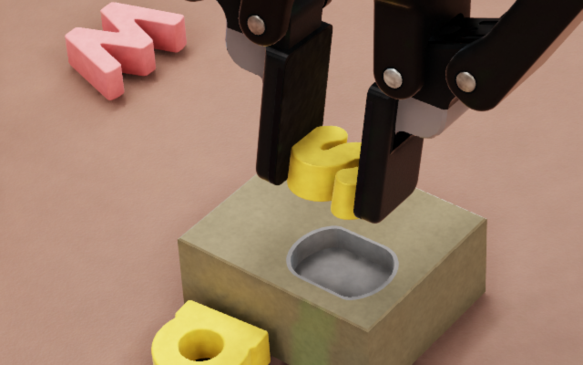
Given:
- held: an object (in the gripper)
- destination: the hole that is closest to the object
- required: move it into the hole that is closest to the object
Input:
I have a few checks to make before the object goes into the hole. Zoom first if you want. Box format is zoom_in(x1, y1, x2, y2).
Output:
zoom_in(250, 120, 480, 350)
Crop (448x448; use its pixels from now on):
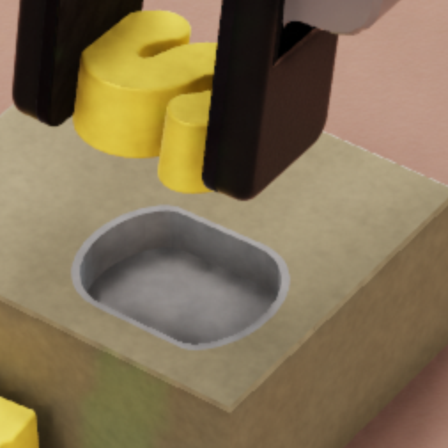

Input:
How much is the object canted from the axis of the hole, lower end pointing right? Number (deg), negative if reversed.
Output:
-9

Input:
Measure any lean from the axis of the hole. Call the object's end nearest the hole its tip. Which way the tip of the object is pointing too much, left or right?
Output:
It points too much to the left.

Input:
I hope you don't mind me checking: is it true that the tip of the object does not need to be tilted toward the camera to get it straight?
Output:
Yes

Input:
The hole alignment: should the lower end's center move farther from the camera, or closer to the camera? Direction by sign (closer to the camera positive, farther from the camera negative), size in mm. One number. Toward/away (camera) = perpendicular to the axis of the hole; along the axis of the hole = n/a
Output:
1.4

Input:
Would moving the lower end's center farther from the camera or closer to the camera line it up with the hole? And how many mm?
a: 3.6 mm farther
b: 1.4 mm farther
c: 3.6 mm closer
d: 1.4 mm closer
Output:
d

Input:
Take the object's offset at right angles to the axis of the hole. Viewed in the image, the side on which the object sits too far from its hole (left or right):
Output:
Left
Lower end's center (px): (169, 135)
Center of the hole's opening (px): (179, 275)
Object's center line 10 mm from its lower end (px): (178, 70)
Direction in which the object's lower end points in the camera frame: [-0.11, 0.81, 0.57]
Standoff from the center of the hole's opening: 22.6 mm
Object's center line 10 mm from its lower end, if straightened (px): (166, 73)
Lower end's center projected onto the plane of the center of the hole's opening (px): (174, 269)
